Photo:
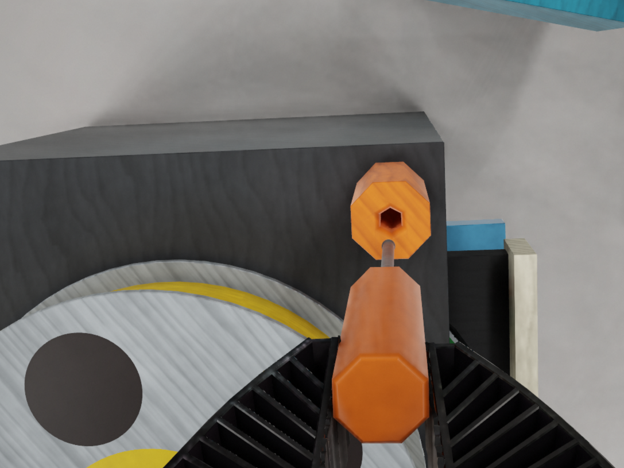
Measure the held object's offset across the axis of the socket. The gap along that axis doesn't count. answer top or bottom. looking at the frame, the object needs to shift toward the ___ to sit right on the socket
top

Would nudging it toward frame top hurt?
No

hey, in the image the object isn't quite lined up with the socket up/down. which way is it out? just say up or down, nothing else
down
